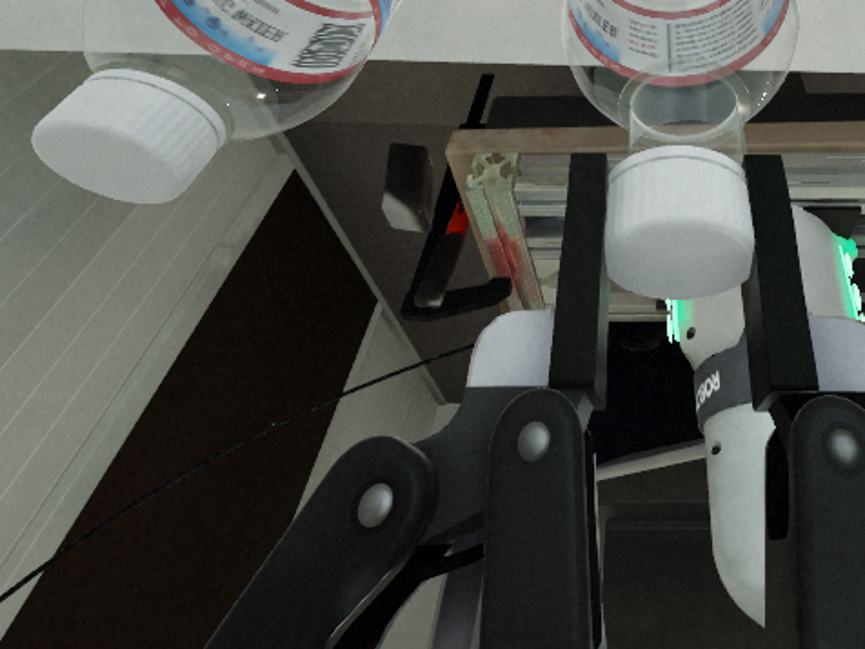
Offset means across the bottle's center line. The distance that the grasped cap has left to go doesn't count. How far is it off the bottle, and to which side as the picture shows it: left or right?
2 mm to the left

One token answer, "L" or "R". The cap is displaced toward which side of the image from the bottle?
L

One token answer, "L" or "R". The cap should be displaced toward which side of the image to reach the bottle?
R
